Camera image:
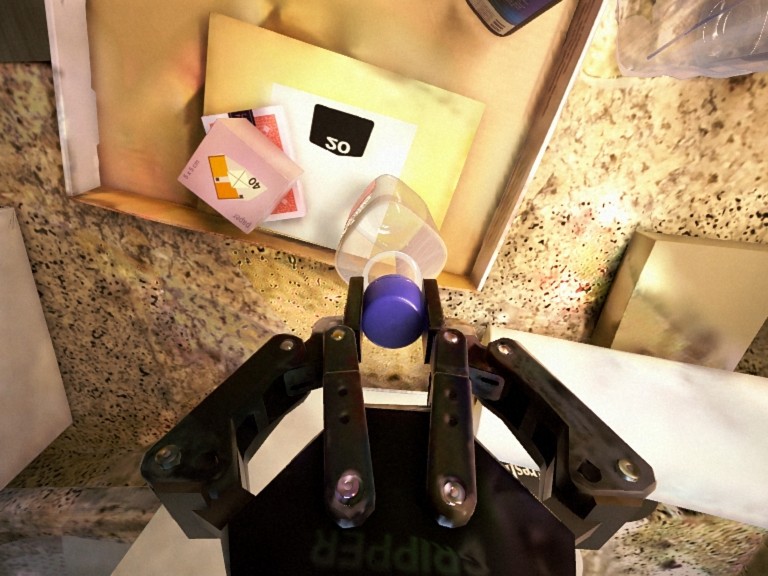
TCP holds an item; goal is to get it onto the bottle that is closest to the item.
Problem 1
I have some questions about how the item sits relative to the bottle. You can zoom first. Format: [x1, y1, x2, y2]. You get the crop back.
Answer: [350, 260, 450, 360]
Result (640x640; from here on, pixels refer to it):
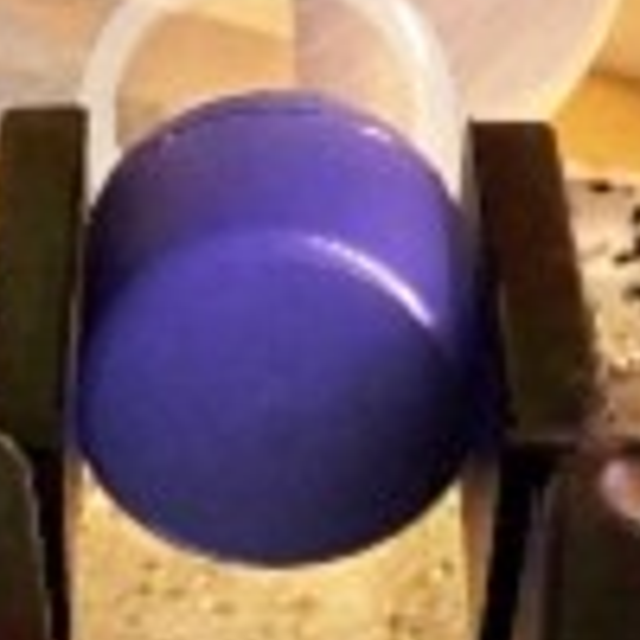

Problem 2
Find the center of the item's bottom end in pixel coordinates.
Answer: [273, 253]

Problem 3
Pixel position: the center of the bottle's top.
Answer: [268, 214]

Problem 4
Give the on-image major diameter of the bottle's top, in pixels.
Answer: 288 px

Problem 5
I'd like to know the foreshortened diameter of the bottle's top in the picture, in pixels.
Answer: 252 px

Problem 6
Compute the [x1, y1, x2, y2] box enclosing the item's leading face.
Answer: [84, 84, 462, 408]

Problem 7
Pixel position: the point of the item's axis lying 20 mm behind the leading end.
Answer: [275, 402]

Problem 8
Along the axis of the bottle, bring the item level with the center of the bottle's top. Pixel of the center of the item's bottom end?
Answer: [271, 205]

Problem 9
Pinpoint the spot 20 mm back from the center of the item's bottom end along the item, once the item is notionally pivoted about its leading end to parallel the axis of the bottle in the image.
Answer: [279, 387]

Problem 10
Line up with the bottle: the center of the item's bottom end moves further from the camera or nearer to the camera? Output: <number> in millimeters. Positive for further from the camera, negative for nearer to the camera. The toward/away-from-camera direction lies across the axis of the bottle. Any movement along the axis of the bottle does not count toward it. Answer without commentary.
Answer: 0.8

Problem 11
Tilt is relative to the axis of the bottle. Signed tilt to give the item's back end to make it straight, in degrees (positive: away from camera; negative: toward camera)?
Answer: -4°
